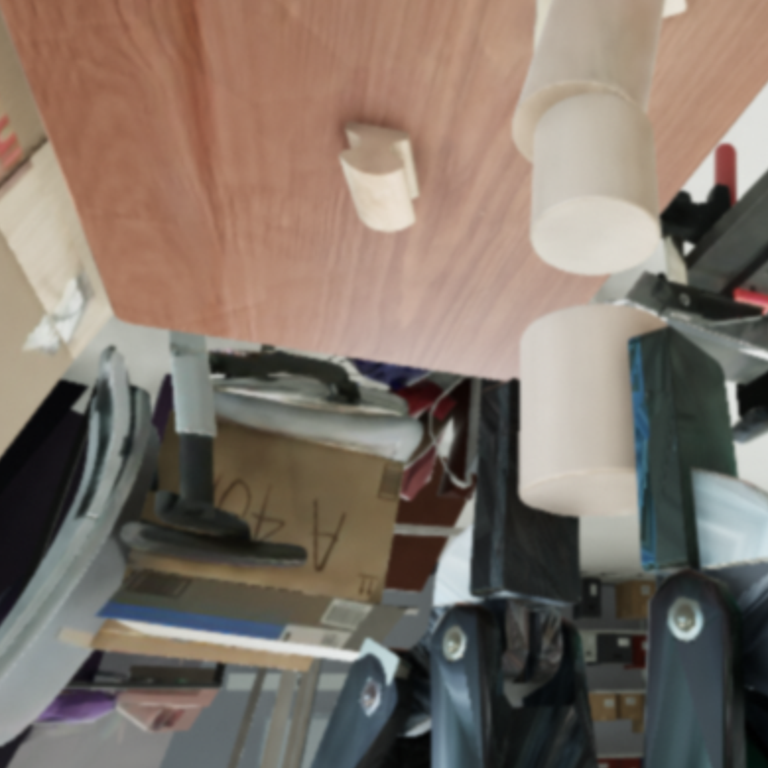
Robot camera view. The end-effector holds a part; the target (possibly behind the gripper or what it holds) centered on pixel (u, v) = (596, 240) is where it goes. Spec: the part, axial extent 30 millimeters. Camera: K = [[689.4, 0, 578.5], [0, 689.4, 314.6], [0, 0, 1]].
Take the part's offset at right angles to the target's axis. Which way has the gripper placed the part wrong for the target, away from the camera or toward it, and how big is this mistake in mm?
Toward the camera, 7.0 mm.
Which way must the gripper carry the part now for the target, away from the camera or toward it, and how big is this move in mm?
Away from the camera, 7.0 mm.
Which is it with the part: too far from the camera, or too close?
Too close to the camera, 7.0 mm.
